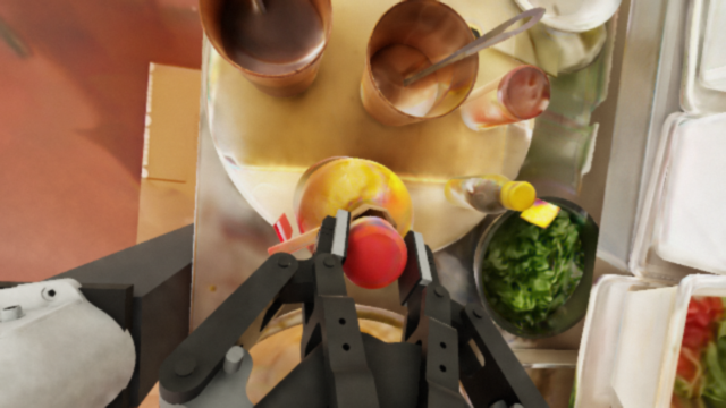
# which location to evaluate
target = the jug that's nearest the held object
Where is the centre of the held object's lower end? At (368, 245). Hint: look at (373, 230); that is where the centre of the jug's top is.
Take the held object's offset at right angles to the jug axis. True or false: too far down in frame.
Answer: True

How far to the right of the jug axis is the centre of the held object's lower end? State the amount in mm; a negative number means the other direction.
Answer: -3.6

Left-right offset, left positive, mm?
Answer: 3.6 mm

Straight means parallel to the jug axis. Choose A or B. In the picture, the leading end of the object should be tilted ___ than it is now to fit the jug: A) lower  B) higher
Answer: A

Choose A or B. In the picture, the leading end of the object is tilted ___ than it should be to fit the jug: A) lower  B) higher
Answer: B
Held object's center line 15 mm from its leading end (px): (373, 254)
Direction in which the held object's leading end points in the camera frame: [-0.13, -0.20, 0.97]
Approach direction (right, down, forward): [-0.17, -0.08, 0.98]

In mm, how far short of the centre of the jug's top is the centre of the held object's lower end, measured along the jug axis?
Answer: Can't tell exactly from nearly end-on: about 0 to 10 mm. A side view would help.
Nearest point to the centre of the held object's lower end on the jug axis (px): (375, 232)
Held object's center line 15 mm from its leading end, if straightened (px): (374, 251)
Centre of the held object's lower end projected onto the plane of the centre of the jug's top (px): (367, 243)
